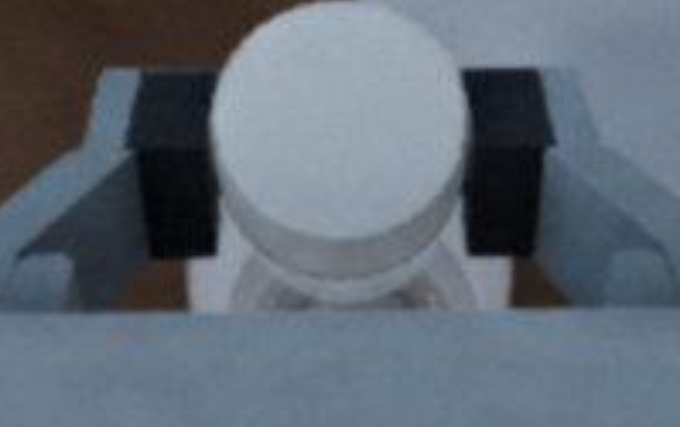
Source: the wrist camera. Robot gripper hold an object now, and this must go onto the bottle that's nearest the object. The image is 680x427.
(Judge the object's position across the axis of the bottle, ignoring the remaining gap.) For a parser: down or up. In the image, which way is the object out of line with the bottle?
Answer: down
